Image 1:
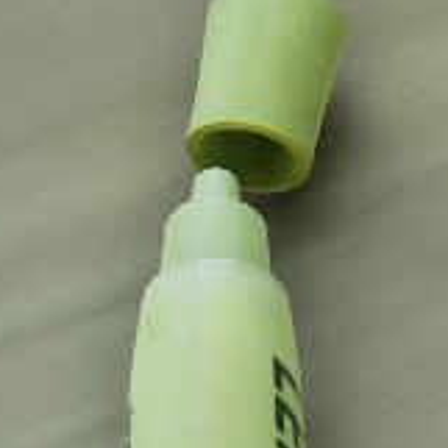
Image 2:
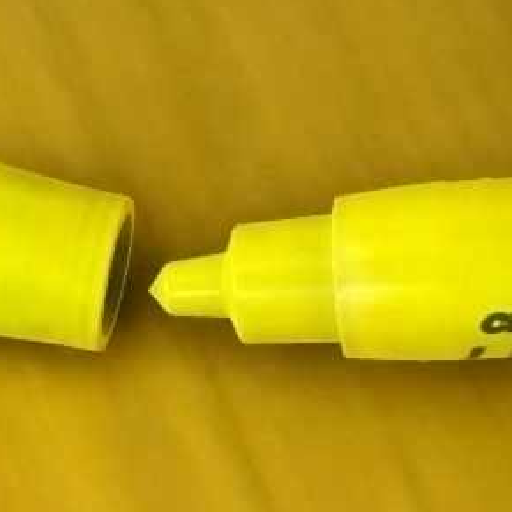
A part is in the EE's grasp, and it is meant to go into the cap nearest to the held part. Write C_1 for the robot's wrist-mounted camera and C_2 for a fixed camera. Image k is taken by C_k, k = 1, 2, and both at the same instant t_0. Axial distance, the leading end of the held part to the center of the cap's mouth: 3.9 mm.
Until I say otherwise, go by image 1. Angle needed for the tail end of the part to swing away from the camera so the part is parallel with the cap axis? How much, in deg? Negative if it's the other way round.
+11

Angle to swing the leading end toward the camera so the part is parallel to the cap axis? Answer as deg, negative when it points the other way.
+11

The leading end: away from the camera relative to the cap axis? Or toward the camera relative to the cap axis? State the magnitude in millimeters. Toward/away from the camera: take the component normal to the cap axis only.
toward, 2.2 mm

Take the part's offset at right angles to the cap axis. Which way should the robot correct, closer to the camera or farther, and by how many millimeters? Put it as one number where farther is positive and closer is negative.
+2.2 mm

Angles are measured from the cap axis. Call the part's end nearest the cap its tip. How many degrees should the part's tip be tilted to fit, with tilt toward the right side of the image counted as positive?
10°

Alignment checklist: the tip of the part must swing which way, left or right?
right

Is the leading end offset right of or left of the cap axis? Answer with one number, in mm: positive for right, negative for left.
-3.4

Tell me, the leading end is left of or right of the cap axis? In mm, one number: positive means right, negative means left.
-3.4

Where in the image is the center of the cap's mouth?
[246, 159]

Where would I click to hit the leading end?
[215, 169]

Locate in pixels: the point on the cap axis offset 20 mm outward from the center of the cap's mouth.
[213, 305]

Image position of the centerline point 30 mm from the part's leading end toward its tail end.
[215, 391]

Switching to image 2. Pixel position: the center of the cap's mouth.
[116, 274]

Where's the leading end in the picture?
[148, 290]

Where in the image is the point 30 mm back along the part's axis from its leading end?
[451, 269]

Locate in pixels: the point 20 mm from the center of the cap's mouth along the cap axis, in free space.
[313, 314]

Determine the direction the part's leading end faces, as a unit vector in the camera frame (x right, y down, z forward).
[-0.99, 0.06, 0.16]

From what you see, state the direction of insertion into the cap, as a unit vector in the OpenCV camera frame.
[-0.97, -0.20, 0.14]

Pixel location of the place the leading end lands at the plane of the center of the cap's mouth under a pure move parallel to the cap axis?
[110, 282]

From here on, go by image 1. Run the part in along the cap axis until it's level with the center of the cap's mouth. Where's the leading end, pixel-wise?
[222, 143]

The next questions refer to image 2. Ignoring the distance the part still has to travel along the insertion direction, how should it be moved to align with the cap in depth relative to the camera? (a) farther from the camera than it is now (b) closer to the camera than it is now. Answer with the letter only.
a

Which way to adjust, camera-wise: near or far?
Far.
